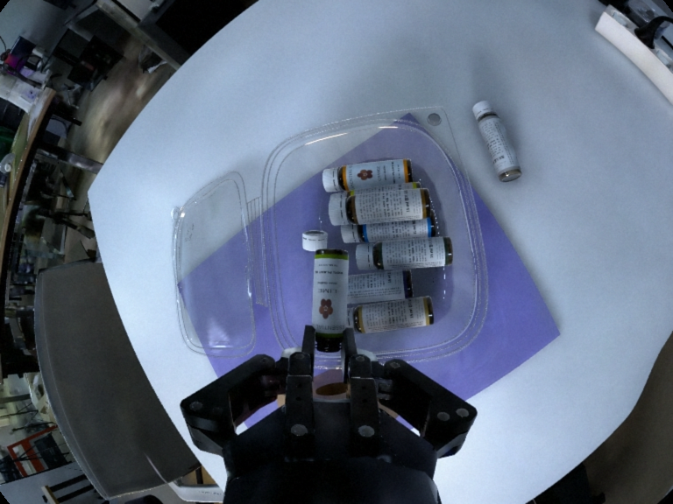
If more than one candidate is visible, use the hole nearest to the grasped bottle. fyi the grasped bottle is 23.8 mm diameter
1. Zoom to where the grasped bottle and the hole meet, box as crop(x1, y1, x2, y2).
crop(180, 210, 430, 460)
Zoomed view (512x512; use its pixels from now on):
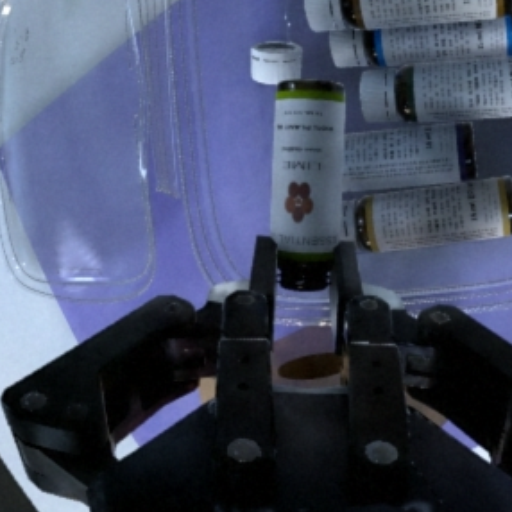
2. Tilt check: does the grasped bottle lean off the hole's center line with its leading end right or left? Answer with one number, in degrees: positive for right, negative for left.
-11
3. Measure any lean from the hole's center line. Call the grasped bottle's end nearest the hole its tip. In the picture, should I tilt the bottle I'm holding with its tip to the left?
No
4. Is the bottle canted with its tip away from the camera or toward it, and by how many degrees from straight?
Tip away from the camera, 3°
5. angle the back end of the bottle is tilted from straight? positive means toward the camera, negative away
+3°
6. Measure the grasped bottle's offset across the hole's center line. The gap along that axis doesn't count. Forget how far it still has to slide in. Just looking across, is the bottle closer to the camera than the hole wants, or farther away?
farther away
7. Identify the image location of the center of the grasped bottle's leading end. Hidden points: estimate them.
(303, 286)
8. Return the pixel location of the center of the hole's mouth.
(316, 365)
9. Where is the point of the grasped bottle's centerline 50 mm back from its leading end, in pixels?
(308, 141)
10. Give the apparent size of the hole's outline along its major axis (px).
80 px
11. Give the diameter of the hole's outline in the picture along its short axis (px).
25 px
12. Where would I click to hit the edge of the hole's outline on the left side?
(276, 371)
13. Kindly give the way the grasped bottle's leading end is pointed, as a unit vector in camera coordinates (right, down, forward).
[-0.04, 0.99, -0.12]
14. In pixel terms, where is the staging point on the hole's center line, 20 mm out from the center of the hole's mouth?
(307, 310)
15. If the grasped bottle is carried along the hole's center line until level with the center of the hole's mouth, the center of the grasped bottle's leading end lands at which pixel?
(316, 361)
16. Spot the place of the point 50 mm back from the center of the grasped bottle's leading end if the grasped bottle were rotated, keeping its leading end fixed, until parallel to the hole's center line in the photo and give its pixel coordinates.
(280, 143)
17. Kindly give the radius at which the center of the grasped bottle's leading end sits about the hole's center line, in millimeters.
4.1 mm
